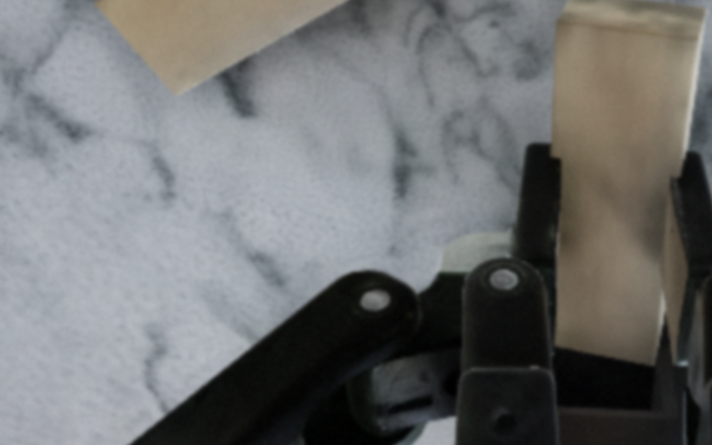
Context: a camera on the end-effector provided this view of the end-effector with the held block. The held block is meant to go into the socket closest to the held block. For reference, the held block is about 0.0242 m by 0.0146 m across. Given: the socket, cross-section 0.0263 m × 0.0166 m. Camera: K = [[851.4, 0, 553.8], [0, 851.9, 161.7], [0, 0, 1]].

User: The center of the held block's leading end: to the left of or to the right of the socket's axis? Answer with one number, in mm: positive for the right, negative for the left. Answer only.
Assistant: 0.6

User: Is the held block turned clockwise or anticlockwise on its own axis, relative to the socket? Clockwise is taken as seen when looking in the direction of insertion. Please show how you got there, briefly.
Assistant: Across its leading end, its midline runs from (551, 321) to (658, 343)
Matched to the socket, that would run from (549, 329) to (659, 335)
So it's rolled about 12° clockwise
So: clockwise

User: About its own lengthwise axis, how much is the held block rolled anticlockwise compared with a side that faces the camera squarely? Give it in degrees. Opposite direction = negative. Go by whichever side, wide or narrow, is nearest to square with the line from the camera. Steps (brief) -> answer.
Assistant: Across its leading end, its midline runs from (551, 321) to (658, 343)
Square to the camera, that would run from (549, 326) to (659, 338)
So it's rolled about 8° clockwise
So: -8

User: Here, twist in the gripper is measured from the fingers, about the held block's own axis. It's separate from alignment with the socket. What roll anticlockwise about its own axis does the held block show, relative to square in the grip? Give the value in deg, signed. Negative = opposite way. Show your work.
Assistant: Across its leading end, its midline runs from (551, 321) to (658, 343)
Square in the fingers, that would run from (549, 330) to (659, 334)
So it's rolled about 13° clockwise
So: -13

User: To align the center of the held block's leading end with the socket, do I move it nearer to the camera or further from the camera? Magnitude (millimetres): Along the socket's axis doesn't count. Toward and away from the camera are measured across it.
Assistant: nearer, 10.7 mm

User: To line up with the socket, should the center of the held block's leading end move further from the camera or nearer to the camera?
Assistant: nearer

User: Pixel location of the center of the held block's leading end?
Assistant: (604, 332)

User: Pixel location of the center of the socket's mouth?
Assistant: (598, 377)

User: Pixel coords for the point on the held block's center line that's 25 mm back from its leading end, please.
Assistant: (612, 242)

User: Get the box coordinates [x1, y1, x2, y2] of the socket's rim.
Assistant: [533, 346, 662, 411]

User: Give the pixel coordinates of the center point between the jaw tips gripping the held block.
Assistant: (609, 185)

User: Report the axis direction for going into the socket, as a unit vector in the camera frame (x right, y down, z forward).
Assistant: [-0.03, 0.84, 0.54]

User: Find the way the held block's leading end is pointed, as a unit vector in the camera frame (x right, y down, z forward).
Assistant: [-0.03, 0.84, 0.54]

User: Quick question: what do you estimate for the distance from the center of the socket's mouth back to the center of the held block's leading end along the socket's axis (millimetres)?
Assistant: 2.9 mm

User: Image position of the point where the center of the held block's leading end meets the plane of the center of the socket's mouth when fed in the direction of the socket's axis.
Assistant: (603, 342)
